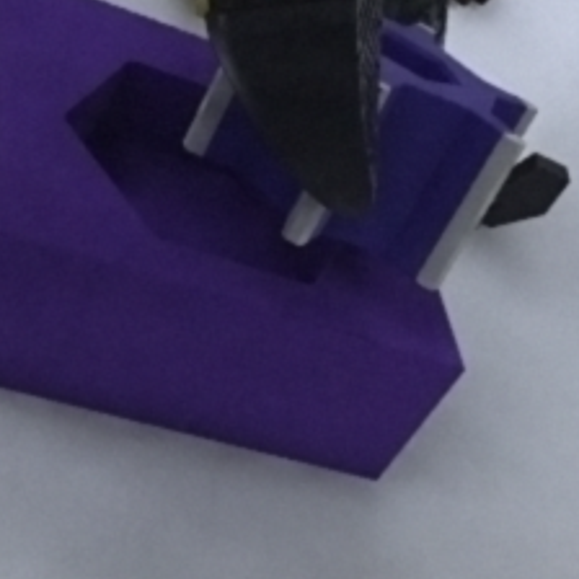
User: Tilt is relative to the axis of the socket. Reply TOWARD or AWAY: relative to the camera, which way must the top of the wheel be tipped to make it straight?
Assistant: TOWARD
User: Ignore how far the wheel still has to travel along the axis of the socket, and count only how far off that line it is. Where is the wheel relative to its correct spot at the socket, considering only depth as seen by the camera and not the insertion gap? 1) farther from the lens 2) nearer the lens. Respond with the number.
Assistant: 2
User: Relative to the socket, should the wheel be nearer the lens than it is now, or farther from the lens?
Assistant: Farther
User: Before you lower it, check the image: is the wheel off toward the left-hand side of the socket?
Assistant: No
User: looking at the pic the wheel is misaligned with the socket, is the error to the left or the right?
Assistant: to the right
